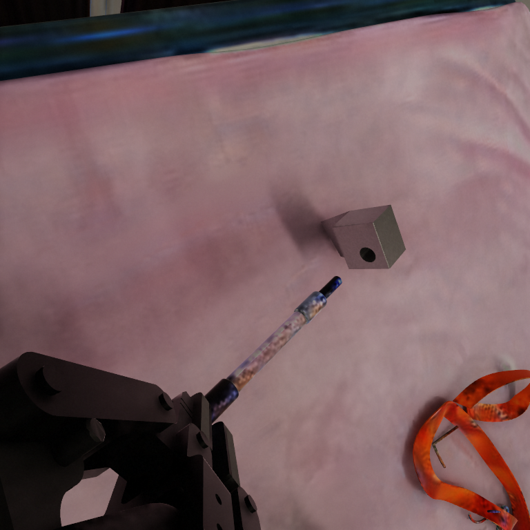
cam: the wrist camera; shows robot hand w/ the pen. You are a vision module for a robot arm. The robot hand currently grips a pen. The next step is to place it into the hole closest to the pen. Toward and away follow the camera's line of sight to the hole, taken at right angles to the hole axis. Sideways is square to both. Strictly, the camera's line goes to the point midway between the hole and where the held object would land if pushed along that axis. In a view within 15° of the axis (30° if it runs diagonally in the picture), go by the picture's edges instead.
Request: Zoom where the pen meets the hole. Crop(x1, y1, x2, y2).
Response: crop(290, 220, 390, 320)
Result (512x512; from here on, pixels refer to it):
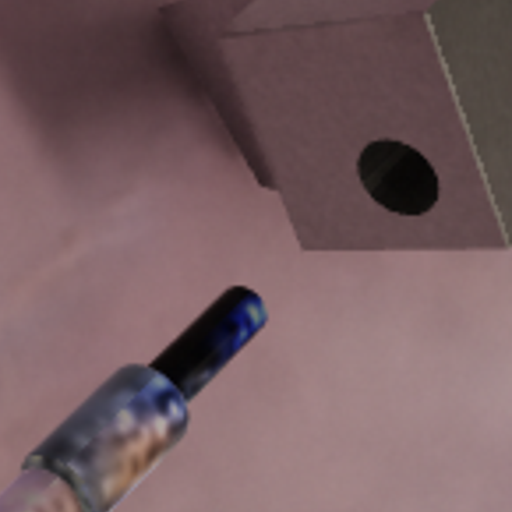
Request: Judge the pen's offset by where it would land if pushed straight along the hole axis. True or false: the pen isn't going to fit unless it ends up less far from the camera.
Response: False
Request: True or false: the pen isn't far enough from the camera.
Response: True
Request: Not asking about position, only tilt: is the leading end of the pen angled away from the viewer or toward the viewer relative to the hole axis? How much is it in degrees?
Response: 0.8° away
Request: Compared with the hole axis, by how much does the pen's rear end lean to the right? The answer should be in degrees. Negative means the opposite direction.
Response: -1.1
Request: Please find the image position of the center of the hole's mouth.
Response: (397, 177)
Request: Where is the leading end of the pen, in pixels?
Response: (248, 303)
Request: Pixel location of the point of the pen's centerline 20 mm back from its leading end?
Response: (149, 402)
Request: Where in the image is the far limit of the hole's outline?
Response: (375, 201)
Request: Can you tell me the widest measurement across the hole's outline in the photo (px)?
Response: 91
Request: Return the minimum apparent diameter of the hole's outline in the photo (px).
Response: 65
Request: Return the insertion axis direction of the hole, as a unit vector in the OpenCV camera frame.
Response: [0.63, -0.53, 0.56]
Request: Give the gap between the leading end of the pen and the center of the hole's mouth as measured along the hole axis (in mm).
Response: 34
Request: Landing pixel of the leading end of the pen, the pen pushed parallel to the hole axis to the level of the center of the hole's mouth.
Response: (394, 149)
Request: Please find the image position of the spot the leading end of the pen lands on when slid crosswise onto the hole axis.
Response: (253, 332)
